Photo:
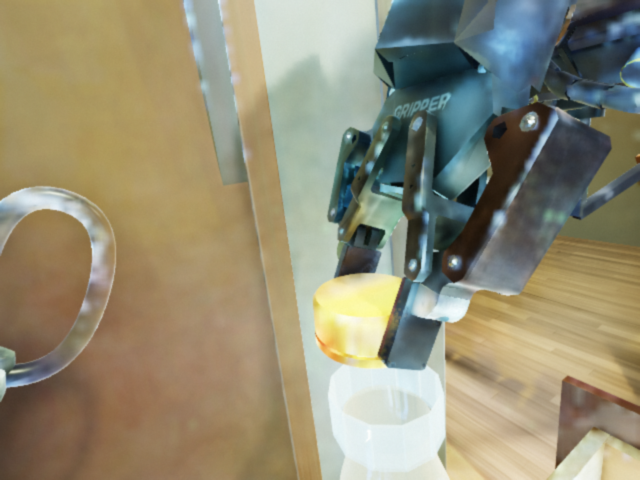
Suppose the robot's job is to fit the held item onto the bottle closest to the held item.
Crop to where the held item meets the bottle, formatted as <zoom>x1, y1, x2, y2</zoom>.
<zoom>260, 240, 500, 480</zoom>
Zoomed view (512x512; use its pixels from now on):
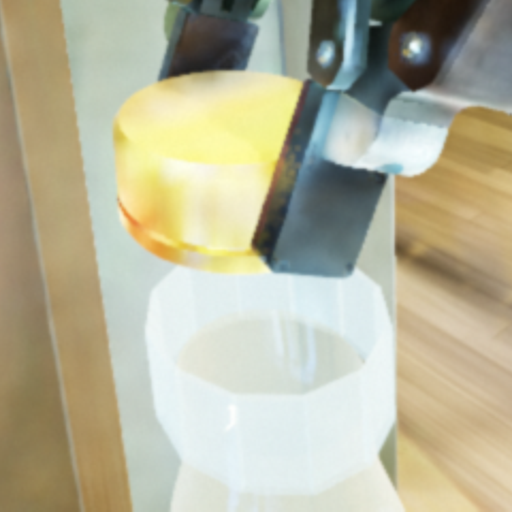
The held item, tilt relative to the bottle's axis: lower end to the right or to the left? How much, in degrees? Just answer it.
Left, 1.9°
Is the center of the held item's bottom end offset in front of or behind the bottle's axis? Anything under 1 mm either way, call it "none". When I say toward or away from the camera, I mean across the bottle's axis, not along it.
Behind
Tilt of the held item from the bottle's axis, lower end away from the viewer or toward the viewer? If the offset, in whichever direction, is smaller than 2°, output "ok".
ok
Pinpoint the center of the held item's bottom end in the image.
(231, 206)
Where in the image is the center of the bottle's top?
(264, 308)
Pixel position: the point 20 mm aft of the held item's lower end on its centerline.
(228, 127)
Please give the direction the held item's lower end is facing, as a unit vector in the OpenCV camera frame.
[0.08, 0.96, 0.26]
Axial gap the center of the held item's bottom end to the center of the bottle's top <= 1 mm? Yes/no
No
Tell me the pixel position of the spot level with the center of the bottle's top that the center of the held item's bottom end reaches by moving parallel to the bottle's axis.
(233, 229)
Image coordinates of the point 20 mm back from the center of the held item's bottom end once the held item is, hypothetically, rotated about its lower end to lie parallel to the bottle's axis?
(225, 127)
